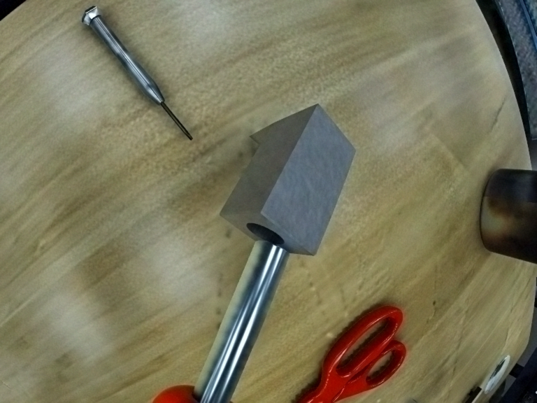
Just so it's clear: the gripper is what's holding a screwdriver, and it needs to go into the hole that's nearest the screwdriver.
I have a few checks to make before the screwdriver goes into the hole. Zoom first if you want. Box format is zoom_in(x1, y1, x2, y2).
zoom_in(200, 200, 370, 370)
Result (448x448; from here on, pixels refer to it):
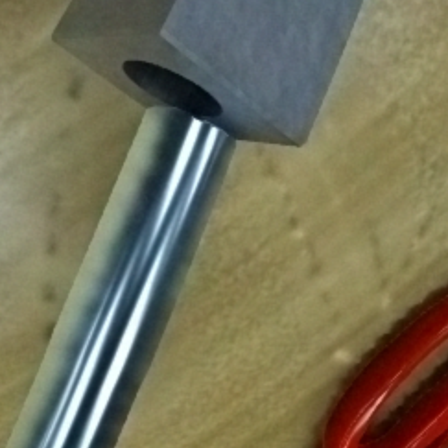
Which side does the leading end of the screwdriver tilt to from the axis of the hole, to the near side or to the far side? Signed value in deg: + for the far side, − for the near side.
-0.9
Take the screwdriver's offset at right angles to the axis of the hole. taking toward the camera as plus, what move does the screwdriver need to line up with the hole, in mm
+6 mm
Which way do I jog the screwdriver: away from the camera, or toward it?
toward
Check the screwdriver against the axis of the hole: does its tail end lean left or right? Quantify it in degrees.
4.1° right
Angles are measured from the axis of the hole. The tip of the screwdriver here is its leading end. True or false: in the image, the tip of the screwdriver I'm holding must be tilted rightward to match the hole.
True
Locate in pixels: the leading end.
(192, 125)
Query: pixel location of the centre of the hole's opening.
(171, 89)
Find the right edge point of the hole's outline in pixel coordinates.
(222, 114)
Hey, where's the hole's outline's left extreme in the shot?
(121, 64)
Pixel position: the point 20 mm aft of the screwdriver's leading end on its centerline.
(124, 292)
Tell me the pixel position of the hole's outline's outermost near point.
(178, 73)
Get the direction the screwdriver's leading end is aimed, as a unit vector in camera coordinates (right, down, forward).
[0.37, -0.85, 0.38]
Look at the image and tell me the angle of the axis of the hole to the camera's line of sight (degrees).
73.6
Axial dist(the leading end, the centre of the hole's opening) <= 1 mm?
Yes
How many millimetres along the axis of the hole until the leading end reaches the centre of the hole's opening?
1 mm
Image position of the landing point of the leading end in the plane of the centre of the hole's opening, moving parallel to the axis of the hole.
(196, 118)
